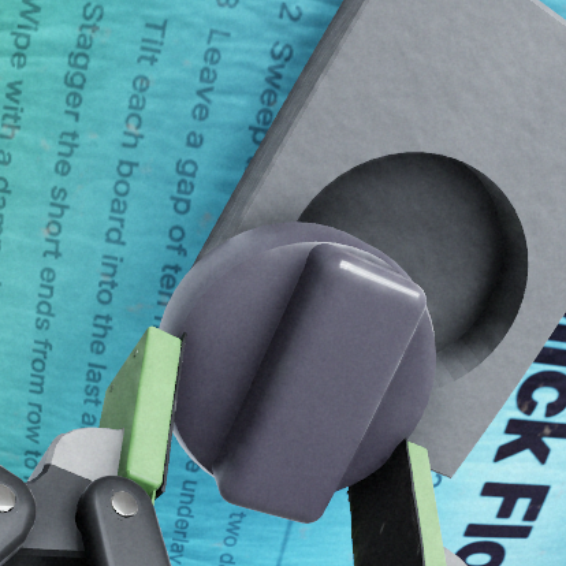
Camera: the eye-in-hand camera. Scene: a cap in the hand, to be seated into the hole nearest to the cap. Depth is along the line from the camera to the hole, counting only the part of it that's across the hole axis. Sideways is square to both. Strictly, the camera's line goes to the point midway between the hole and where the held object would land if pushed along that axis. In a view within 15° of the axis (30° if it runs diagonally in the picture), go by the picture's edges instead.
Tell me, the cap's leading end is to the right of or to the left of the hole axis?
Left
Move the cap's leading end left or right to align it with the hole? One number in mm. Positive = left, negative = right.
-33
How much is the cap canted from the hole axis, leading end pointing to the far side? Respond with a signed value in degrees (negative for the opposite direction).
+1
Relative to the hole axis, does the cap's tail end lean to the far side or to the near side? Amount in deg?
Near side, 1°
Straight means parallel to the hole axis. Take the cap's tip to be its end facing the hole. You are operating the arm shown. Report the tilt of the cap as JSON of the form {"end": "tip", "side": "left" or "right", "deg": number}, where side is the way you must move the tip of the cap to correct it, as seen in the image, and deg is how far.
{"end": "tip", "side": "right", "deg": 10}
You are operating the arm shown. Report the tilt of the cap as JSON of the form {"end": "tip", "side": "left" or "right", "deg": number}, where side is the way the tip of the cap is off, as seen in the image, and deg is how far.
{"end": "tip", "side": "left", "deg": 10}
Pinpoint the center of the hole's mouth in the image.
(408, 281)
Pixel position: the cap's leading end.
(289, 353)
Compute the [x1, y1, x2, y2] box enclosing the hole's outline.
[278, 152, 527, 396]
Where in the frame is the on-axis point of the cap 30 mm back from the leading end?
(327, 403)
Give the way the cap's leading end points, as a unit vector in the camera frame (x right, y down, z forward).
[-0.26, -0.16, 0.95]
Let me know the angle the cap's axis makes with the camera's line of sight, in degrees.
24°
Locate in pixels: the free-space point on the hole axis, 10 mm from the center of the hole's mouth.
(420, 295)
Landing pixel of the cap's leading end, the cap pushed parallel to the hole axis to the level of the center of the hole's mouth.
(286, 340)
